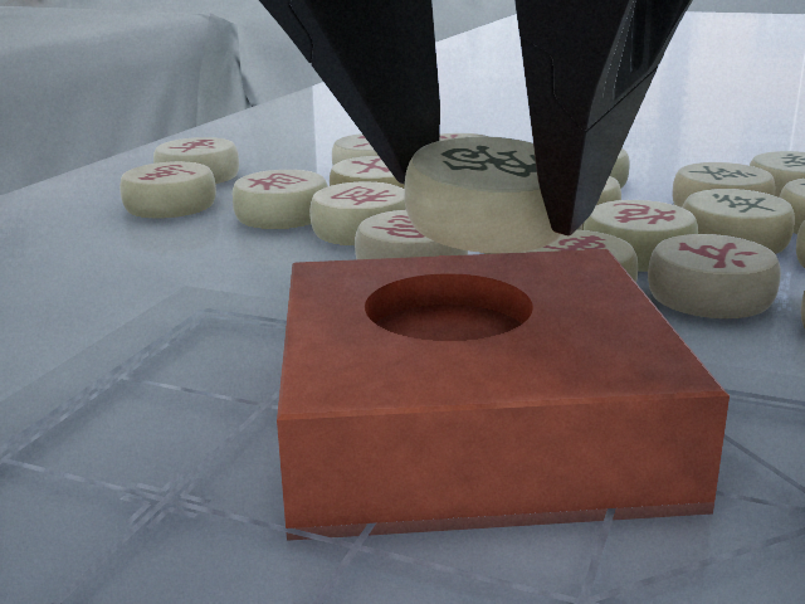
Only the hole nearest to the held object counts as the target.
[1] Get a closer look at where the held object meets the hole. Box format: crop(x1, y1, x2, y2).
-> crop(260, 100, 650, 490)
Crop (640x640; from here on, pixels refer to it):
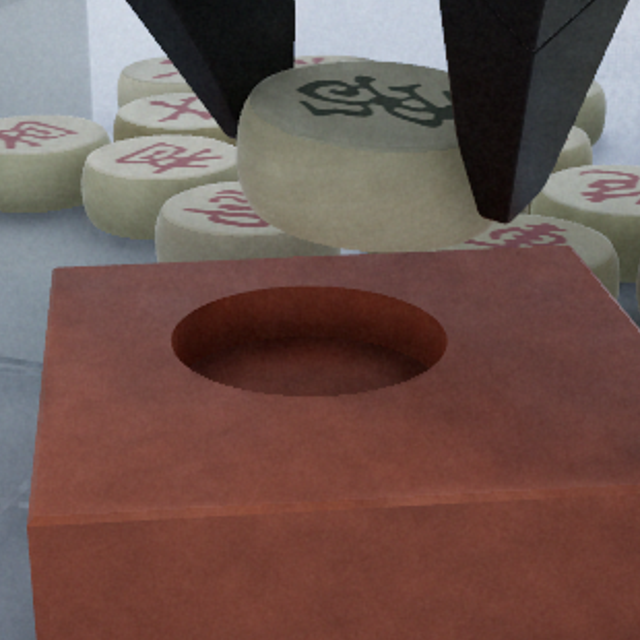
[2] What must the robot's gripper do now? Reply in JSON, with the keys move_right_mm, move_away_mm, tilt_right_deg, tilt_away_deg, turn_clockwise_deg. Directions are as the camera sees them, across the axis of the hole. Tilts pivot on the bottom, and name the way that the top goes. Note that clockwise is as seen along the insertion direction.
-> {"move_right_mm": -8.3, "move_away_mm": -4.6, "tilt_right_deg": -3, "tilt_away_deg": 5, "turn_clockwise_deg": 0}
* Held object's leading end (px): (372, 197)
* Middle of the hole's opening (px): (308, 336)
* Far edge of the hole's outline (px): (311, 285)
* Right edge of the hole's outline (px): (447, 338)
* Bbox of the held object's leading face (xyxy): [240, 147, 505, 255]
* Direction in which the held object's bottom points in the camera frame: [-0.03, 0.88, 0.48]
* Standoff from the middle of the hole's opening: 18.3 mm
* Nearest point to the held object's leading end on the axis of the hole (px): (308, 208)
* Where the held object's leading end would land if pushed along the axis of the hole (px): (370, 323)
